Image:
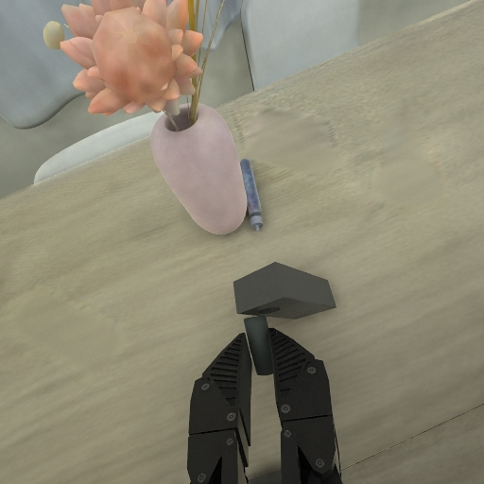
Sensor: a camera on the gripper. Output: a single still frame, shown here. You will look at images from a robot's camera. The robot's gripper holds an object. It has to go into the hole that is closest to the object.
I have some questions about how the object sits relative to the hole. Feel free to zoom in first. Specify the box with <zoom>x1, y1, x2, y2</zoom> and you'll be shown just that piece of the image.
<zoom>200, 290, 310, 400</zoom>
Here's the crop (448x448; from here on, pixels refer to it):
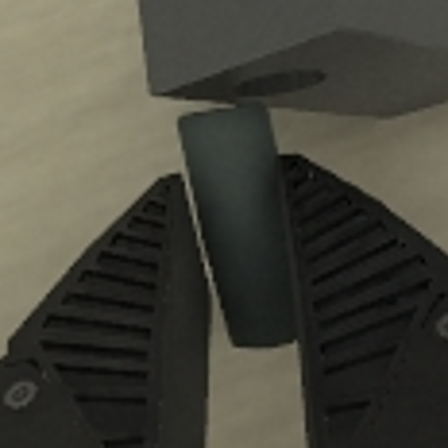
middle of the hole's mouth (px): (278, 84)
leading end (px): (220, 107)
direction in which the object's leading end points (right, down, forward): [-0.17, -0.94, 0.30]
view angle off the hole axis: 78 deg
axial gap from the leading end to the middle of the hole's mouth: 3.2 mm
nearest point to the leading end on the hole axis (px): (281, 100)
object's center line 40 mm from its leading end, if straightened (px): (256, 337)
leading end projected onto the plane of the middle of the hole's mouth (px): (218, 91)
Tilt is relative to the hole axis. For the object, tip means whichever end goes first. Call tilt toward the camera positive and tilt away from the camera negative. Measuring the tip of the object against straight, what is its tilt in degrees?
+11°
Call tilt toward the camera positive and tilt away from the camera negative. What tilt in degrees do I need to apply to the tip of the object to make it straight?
-11°
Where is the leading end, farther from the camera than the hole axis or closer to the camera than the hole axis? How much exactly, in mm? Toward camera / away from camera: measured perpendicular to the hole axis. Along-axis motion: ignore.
Can't tell exactly from this view: somewhere between 13.0 mm closer and 2.0 mm farther. A closer look or another angle would help.
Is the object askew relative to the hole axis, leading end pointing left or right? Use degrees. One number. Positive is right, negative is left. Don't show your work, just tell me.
-1
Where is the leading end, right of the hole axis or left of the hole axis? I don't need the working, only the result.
left
